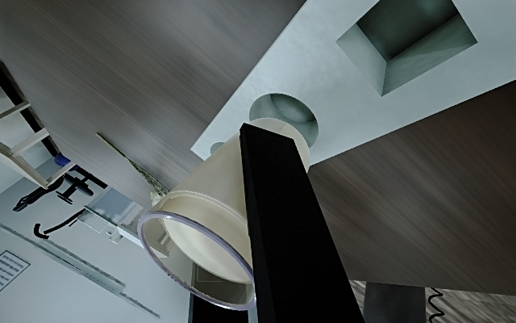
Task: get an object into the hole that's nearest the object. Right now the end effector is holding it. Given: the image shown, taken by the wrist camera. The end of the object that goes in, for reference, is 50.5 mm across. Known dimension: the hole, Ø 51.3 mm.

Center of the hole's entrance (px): (281, 126)
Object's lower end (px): (272, 152)
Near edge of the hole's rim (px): (296, 98)
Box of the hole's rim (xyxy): [249, 93, 318, 152]
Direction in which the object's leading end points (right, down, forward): [0.39, -0.52, 0.76]
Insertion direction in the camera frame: [0.41, -0.71, 0.57]
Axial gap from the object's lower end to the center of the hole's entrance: 22 mm
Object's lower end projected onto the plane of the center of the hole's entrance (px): (284, 131)
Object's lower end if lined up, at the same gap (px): (269, 147)
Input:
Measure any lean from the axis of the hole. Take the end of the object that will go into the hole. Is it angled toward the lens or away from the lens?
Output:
Away from the lens
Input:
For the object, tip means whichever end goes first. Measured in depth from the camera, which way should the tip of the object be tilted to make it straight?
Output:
Toward the camera
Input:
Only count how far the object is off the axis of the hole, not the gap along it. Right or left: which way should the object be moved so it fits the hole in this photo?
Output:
left
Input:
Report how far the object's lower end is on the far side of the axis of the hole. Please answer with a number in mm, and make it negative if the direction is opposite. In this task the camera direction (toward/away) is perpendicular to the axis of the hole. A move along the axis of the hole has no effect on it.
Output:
+3
